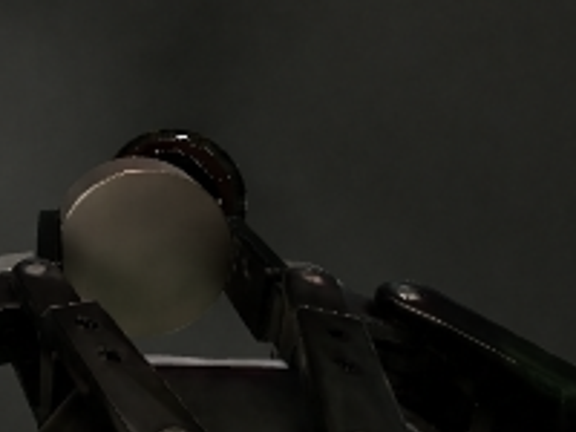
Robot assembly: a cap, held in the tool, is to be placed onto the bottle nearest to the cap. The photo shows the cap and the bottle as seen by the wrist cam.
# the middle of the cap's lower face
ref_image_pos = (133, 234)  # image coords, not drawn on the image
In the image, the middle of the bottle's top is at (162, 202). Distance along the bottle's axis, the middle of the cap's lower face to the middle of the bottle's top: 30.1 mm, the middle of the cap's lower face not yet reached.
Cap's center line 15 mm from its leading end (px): (142, 252)
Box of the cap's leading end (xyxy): [53, 156, 213, 307]
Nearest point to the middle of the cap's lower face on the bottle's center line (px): (150, 208)
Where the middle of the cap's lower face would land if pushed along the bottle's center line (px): (147, 225)
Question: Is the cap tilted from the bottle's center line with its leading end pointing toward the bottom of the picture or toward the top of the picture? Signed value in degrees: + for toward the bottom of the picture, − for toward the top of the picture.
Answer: -14.5
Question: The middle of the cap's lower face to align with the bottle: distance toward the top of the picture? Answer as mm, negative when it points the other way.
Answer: 9.0
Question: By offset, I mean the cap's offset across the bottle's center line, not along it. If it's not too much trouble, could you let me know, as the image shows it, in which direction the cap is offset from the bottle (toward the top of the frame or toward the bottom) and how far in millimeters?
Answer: Toward the bottom of the frame, 9.0 mm
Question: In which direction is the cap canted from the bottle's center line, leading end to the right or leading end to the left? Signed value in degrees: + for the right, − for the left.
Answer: -19.7
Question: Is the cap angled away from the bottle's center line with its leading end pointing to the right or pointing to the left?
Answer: Left
